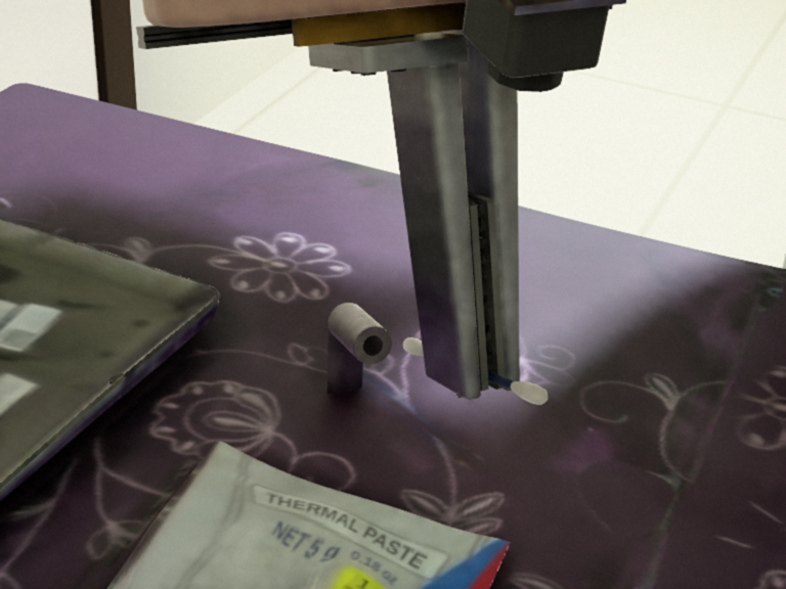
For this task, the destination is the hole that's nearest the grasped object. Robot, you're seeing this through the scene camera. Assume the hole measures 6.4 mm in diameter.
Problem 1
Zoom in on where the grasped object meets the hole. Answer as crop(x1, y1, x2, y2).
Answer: crop(330, 270, 440, 380)
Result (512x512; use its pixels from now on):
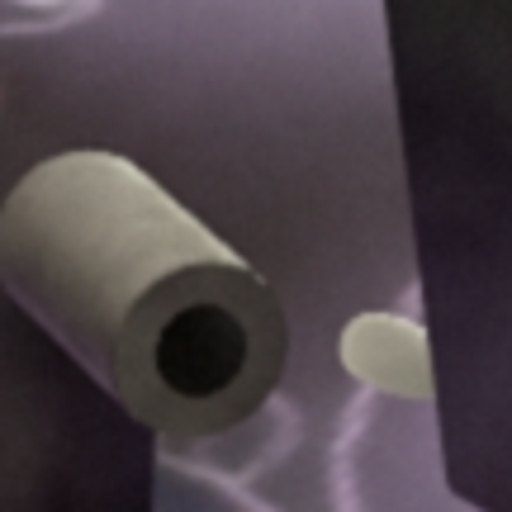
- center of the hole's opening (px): (201, 350)
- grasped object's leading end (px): (355, 340)
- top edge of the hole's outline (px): (201, 304)
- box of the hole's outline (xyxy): [154, 304, 247, 396]
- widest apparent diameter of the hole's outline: 97 px
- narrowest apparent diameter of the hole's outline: 86 px
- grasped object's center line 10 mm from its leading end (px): (422, 366)
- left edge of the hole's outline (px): (154, 356)
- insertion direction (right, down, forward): [-0.35, -0.28, 0.89]
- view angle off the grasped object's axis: 26°
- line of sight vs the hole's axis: 27°
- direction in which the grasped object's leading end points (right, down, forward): [-0.40, -0.13, 0.91]

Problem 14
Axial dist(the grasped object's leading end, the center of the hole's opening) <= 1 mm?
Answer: no
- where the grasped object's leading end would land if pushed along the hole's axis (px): (264, 260)
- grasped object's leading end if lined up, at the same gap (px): (289, 433)

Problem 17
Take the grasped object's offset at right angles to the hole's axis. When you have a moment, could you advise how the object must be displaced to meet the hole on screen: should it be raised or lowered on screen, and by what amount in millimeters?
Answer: Lowered, 6 mm

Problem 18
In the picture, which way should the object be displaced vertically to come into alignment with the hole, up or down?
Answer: Down

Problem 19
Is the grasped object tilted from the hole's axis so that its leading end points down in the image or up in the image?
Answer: down
